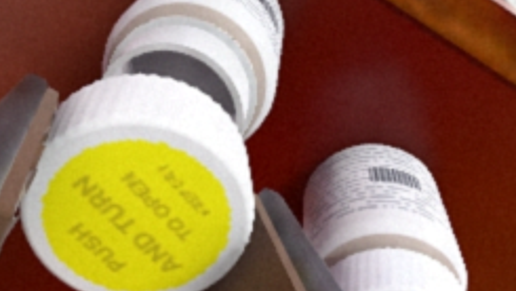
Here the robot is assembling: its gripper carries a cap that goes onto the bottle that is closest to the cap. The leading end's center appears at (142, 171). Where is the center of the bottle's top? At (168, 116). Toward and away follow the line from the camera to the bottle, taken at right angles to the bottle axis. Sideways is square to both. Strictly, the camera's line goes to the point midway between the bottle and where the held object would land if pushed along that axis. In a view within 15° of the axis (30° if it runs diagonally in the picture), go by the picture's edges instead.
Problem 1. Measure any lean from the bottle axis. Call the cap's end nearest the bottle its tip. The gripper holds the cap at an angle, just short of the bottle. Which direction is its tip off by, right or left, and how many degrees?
Left, 10 degrees

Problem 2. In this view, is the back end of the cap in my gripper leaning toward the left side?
No

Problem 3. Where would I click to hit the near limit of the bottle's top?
(200, 51)

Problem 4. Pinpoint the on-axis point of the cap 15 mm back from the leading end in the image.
(136, 222)

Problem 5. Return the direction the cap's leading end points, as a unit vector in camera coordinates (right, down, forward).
[-0.01, -0.51, 0.86]

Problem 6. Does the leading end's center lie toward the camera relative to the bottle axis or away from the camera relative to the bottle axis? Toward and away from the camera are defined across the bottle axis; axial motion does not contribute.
away

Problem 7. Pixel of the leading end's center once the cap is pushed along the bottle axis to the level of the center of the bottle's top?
(166, 123)

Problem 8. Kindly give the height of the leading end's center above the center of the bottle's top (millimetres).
21 mm
